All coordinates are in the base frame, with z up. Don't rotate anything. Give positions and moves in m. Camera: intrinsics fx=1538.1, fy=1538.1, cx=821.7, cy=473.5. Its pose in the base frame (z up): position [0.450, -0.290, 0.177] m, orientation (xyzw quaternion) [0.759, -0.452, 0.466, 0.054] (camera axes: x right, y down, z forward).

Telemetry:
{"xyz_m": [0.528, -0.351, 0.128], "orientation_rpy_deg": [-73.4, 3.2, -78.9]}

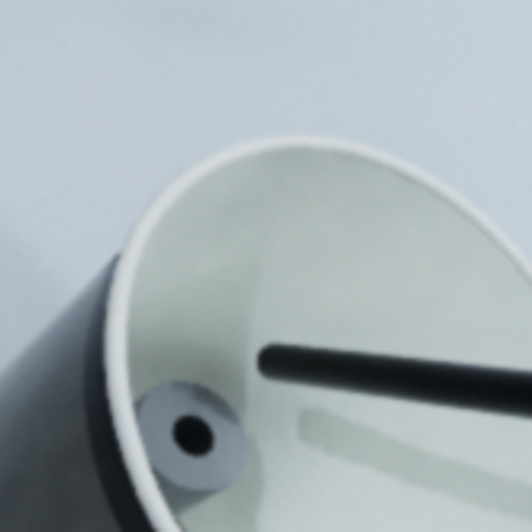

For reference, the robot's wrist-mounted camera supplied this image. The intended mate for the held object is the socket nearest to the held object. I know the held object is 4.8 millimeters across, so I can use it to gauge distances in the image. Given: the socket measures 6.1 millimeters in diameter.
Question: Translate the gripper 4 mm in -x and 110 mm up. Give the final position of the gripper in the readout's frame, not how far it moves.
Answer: [0.524, -0.351, 0.238]
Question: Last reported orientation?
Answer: [-73.4, 3.2, -78.9]
